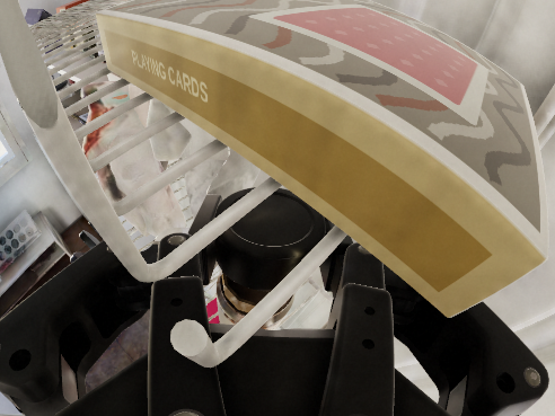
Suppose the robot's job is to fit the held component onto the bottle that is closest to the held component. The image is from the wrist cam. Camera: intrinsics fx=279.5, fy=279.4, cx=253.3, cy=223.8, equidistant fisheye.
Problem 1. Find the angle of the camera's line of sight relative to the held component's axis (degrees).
45.7
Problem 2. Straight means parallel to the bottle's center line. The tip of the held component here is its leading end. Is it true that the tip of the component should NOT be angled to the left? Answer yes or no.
no
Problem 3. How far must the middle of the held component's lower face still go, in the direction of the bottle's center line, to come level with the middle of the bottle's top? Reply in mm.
21 mm
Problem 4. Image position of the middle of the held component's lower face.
(266,250)
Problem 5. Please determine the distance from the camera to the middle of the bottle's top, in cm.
13.8 cm
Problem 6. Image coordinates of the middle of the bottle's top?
(260,269)
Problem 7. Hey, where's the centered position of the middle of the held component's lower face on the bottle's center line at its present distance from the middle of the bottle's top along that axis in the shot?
(265,250)
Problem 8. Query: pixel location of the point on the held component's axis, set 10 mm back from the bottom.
(268,232)
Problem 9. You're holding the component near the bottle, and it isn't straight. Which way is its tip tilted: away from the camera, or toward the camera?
toward
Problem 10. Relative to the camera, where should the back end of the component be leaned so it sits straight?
Toward the camera
